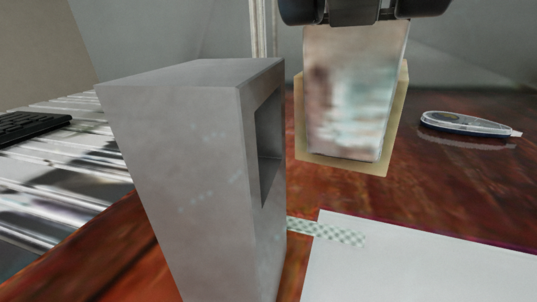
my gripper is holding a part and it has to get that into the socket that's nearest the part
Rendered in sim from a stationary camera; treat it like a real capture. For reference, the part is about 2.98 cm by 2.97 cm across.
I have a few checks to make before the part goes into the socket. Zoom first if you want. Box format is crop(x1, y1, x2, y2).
crop(180, 10, 470, 300)
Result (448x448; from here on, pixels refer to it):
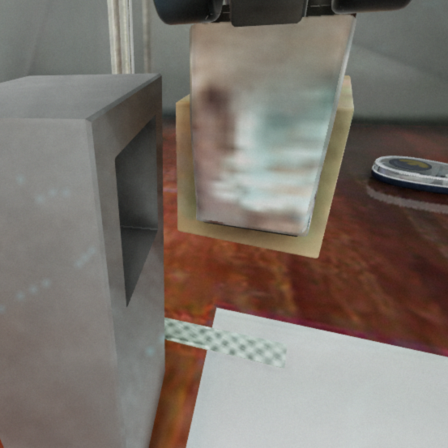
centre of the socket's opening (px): (142, 204)
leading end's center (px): (197, 150)
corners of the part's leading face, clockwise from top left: (174, 101), (216, 75), (212, 181), (177, 231)
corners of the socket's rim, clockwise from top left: (155, 114), (158, 229), (126, 308), (114, 158)
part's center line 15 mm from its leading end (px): (261, 156)
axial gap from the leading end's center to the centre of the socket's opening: 10.1 mm
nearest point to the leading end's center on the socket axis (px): (188, 207)
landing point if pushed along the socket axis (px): (157, 148)
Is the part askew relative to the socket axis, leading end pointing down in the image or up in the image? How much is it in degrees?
4.0° up
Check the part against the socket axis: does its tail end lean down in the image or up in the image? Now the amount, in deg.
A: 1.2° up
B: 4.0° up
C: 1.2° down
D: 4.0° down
D
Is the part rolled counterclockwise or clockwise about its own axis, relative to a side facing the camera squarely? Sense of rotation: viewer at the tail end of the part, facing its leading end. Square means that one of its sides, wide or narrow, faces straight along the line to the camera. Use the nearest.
counterclockwise
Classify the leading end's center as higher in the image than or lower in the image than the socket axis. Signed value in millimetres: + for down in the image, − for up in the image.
-13.1
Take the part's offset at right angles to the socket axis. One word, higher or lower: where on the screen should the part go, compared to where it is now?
lower
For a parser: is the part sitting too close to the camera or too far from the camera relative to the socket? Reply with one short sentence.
It is too far from the camera.
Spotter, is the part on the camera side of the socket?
No
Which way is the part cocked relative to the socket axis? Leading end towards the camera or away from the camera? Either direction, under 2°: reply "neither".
away
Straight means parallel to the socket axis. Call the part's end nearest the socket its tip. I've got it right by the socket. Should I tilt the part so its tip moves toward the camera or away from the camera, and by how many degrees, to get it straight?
Tip toward the camera, 11.5°
